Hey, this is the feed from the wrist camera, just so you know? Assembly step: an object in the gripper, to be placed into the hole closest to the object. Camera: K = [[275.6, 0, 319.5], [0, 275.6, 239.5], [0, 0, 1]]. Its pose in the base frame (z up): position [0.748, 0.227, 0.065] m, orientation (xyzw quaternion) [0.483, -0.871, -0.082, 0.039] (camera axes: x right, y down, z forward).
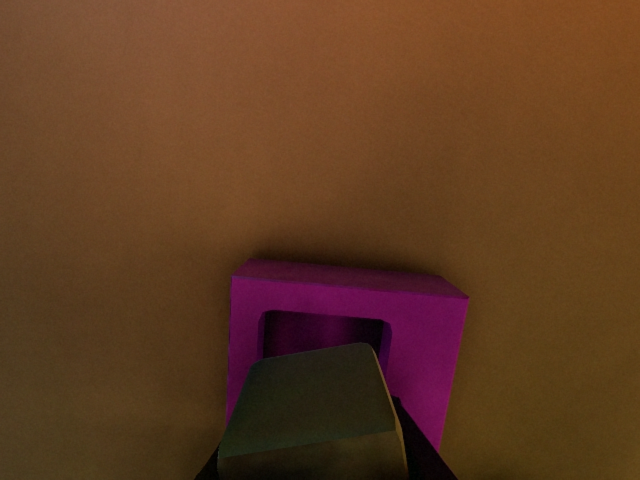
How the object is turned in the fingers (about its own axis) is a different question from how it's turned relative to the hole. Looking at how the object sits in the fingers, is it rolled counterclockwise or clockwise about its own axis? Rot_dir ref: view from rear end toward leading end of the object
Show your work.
Across its leading end, its midline runs from (265, 408) to (377, 390)
Square in the fingers, that would run from (264, 400) to (378, 398)
So it's rolled about 9° counterclockwise
Answer: Counterclockwise
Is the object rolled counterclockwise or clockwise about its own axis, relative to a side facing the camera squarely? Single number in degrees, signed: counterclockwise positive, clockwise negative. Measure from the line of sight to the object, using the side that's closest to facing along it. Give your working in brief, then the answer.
Across its leading end, its midline runs from (265, 408) to (377, 390)
Square to the camera, that would run from (264, 400) to (378, 399)
So it's rolled about 10° counterclockwise
Answer: 10
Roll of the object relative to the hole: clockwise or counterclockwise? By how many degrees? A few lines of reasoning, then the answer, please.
Across its leading end, its midline runs from (265, 408) to (377, 390)
Matched to the hole, that would run from (264, 395) to (377, 404)
So it's rolled about 16° counterclockwise
Answer: 16 degrees counterclockwise
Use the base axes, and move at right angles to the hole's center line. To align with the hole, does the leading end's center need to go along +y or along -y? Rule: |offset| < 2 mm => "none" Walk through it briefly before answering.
Move right ≈ -0.3 mm, along [-0.54, -0.84, 0.00]
Move farther from the camera ≈ -6.6 mm, along [-0.84, 0.54, 0.00]
y: -0.3 × -0.84 + -6.6 × 0.54 = -3.3 mm
Answer: -y
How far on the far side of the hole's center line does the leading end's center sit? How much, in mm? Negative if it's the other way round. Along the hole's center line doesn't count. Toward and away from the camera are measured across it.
6.6
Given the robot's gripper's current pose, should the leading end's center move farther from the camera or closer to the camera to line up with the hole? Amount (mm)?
6.6 mm closer
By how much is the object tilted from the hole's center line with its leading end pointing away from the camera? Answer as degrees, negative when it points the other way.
0
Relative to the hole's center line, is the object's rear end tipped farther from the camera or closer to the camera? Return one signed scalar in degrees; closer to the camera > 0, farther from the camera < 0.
0
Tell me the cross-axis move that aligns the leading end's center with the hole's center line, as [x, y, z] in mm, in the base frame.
[5.7, -3.3, 0.0]
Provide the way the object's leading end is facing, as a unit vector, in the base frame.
[0.00, 0.01, -1.00]
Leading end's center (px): (321, 399)
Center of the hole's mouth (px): (320, 375)
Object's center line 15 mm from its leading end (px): (321, 439)
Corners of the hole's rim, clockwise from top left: (259, 308), (394, 320), (376, 436), (252, 425)
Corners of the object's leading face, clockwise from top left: (253, 358), (369, 338), (385, 438), (277, 456)
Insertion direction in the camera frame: [0.01, -0.18, 0.98]
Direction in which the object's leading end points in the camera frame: [0.00, -0.17, 0.98]
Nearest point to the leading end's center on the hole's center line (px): (320, 382)
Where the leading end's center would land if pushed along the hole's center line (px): (321, 392)
